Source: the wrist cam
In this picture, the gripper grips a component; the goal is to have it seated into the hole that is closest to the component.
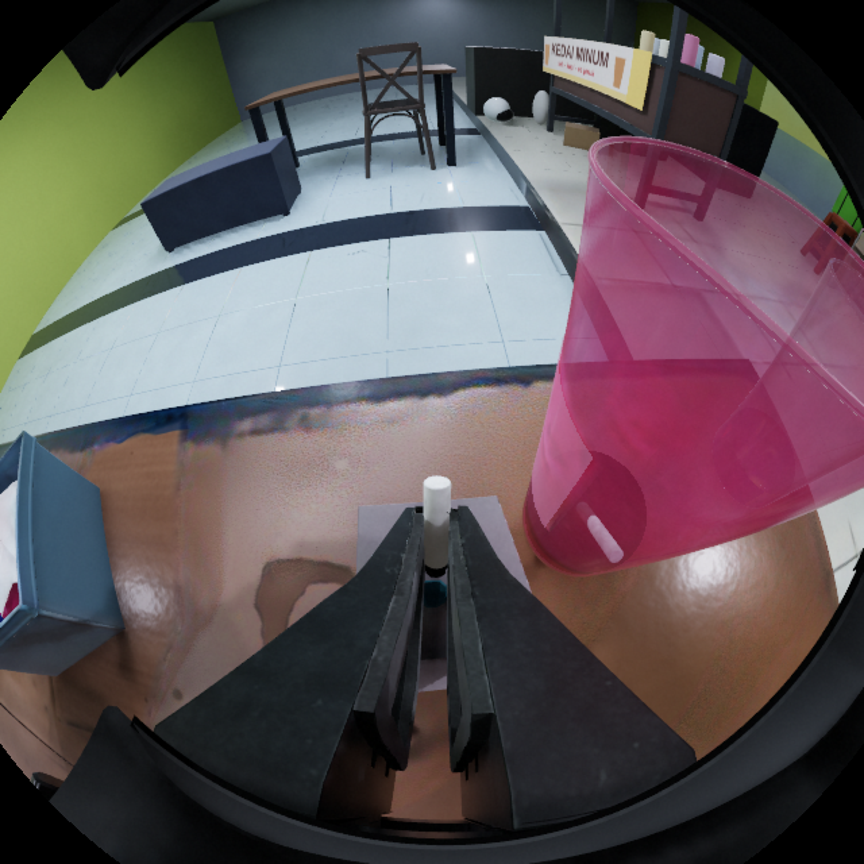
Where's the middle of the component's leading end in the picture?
[435, 575]
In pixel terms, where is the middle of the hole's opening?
[433, 593]
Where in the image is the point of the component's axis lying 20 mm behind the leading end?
[436, 517]
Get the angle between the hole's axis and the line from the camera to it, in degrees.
31
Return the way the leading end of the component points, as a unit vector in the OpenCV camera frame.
[0.00, 0.94, 0.35]
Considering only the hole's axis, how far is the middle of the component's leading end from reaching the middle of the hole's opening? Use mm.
7.0 mm
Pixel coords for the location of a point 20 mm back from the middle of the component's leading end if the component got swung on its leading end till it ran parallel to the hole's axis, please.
[436, 528]
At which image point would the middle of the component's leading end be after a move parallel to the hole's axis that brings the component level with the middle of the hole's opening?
[435, 588]
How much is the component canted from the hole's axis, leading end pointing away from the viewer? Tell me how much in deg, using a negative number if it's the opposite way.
-13
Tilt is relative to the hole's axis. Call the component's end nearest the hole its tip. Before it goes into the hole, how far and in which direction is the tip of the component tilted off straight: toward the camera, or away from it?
13° toward the camera
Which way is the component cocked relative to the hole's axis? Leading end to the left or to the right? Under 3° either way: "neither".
neither
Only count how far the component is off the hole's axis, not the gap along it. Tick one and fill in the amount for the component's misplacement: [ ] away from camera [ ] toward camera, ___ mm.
Away from camera, 1.8 mm
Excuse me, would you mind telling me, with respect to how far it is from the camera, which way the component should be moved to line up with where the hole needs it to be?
Nearer the camera
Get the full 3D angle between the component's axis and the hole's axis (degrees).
13
